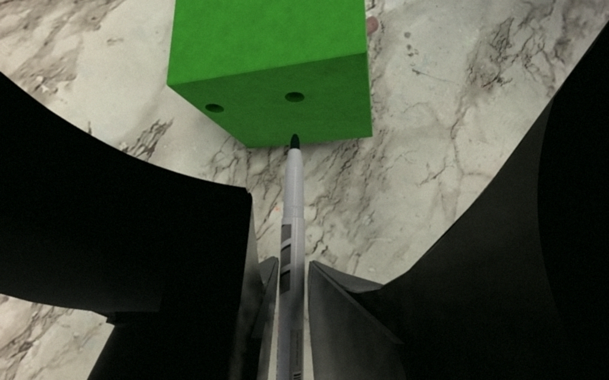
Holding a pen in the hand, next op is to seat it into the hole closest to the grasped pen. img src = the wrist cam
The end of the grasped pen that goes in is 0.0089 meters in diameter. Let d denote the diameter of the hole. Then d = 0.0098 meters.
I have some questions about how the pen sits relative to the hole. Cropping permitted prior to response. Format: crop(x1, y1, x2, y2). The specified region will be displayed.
crop(220, 70, 380, 230)
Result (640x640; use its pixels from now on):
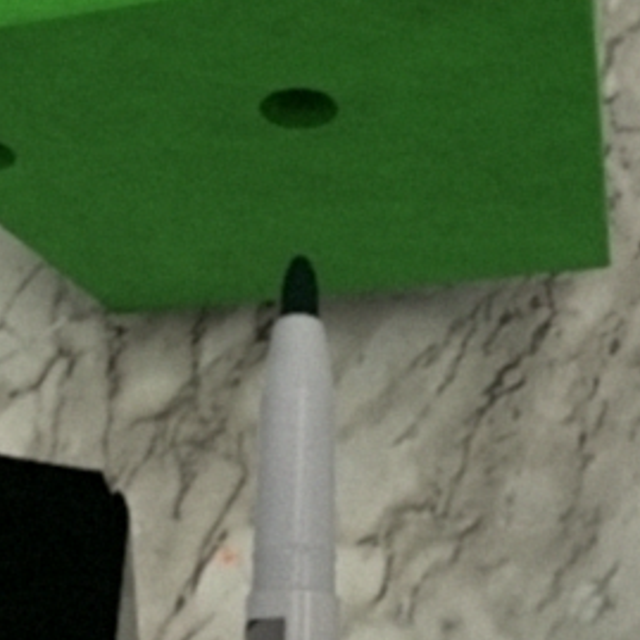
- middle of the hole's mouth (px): [298, 109]
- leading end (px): [300, 254]
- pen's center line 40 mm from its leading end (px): [293, 594]
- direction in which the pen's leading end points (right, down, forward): [0.01, -0.96, 0.27]
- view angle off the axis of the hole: 60 deg
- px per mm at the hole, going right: 8.1
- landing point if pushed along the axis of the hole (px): [301, 92]

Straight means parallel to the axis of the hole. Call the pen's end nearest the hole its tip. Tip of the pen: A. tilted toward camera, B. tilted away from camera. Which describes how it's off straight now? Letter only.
B

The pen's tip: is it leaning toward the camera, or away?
away

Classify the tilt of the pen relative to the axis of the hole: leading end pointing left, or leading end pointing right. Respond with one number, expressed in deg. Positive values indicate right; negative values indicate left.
1

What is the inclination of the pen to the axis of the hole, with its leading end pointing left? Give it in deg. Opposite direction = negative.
-1

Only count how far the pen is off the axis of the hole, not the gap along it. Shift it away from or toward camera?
Away

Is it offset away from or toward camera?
Toward
